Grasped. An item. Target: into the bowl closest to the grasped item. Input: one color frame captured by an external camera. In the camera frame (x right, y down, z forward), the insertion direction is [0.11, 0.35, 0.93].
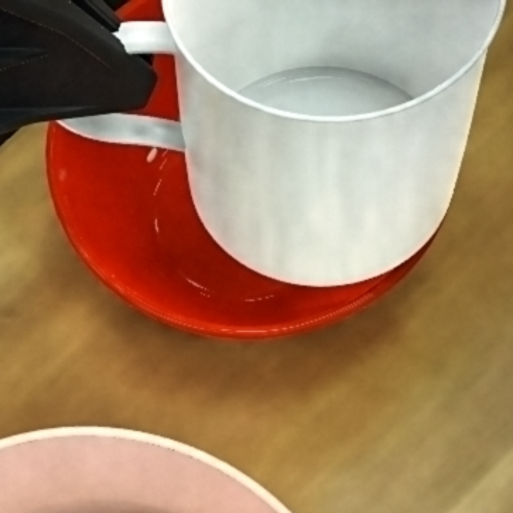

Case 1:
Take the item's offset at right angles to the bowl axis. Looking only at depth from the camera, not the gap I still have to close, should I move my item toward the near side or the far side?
Toward the far side.
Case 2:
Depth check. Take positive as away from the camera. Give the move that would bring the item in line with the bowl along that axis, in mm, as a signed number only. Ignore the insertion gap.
+13.1
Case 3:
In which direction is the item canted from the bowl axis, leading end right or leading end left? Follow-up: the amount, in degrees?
right, 1 deg
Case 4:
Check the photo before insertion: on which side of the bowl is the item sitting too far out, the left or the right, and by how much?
The right, 19.3 mm
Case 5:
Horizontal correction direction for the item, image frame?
left
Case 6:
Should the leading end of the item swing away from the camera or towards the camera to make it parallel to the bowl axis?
away
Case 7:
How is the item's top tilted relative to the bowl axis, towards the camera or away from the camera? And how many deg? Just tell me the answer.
away, 6 deg
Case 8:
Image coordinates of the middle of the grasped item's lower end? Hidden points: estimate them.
[319, 177]
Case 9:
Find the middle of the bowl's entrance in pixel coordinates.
[247, 142]
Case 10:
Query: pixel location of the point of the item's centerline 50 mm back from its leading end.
[326, 62]
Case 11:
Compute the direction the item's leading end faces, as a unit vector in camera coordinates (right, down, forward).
[0.11, 0.44, 0.89]
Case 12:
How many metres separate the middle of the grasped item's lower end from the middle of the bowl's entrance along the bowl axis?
0.0075 m
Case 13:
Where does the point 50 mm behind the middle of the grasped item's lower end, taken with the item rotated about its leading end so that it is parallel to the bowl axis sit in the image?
[329, 80]
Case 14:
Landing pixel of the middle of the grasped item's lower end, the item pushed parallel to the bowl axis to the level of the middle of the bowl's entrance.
[318, 190]
